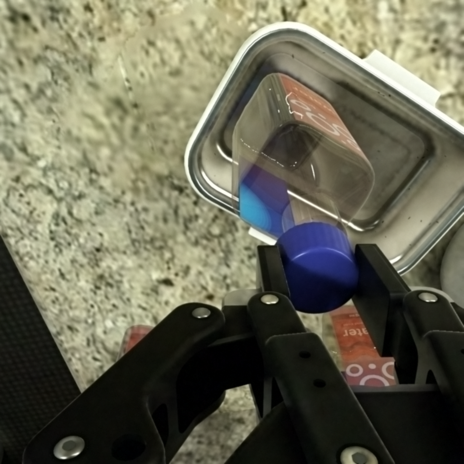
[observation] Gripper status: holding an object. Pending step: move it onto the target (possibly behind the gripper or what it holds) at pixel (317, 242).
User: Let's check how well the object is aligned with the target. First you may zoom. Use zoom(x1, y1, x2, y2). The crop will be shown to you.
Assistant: zoom(240, 160, 390, 310)
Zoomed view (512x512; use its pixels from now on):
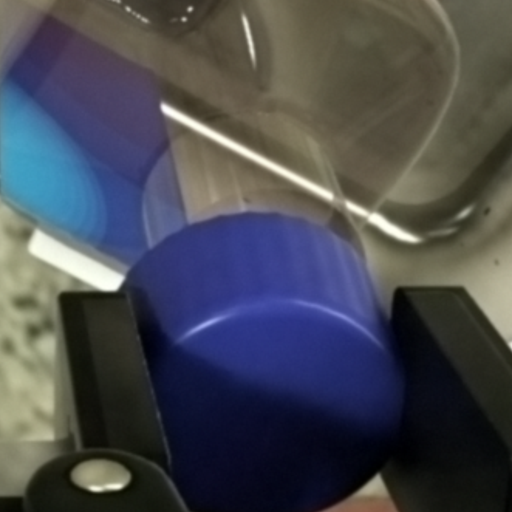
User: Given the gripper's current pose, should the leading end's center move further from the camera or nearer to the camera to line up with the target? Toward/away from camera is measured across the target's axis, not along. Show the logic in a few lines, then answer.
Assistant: Leading end at x=243, y=330, target at x=262, y=281
Gap along the axis ≈ 17.3 mm
Pushed straight on, it lands at x=223, y=253
Its miss has a component of 37.5 px nearer to the camera
Scale that way ≈ 7.0 px/mm
Offset = 37.5 / 7.0 = 5.4 mm
Final answer: Further
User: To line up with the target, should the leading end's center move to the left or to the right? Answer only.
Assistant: Right
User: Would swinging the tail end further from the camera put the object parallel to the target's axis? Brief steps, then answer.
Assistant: Leading end at x=243, y=330
10 mm back along its center line: x=257, y=383
If it were straight, that would be at x=256, y=381
The difference has a component of 2.7 px further from the camera
At about 7.68 px/mm, that's 2.7 / 7.68 = 0.4 mm
Its tail end leans asin(0.4 / 10) = 2° that way, so its leading end points nearer to the camera
Final answer: No
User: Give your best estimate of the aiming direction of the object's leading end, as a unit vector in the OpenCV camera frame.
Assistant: [-0.01, -0.52, 0.85]
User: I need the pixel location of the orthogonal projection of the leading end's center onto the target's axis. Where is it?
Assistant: x=285, y=360
